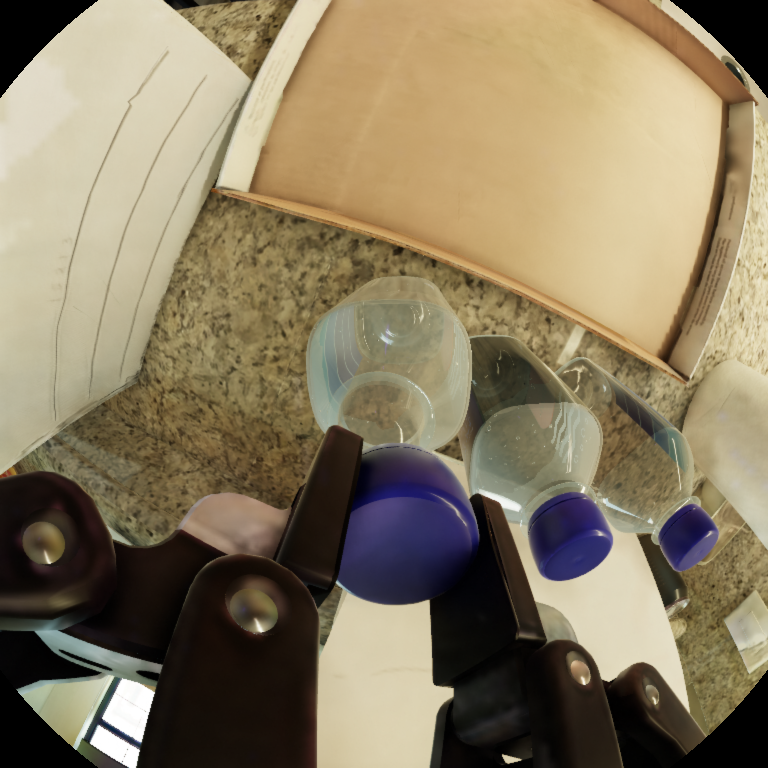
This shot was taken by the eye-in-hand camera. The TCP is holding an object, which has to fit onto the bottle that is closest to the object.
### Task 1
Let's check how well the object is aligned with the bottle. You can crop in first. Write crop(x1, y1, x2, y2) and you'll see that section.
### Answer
crop(220, 320, 470, 570)
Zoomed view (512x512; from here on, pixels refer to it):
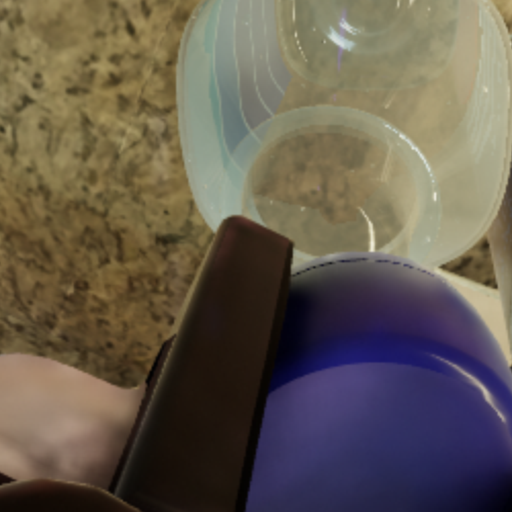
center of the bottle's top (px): (314, 284)
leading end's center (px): (358, 364)
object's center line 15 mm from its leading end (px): (365, 442)
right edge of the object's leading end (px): (480, 372)
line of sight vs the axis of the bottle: 37°
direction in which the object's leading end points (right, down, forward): [-0.01, -0.18, 0.98]

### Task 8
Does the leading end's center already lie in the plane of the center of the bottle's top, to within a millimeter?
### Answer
no
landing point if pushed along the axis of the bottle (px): (363, 307)
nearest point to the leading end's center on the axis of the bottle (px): (303, 340)

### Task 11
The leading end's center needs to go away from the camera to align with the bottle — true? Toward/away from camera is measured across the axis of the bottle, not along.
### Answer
no

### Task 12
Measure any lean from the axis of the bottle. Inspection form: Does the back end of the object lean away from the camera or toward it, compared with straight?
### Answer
The back end leans 13° toward the camera.

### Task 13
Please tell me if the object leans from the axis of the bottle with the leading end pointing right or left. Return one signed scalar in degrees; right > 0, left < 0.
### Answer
-4

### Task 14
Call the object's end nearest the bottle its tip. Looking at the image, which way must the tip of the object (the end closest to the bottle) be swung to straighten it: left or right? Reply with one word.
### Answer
right
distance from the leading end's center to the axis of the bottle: 7 mm
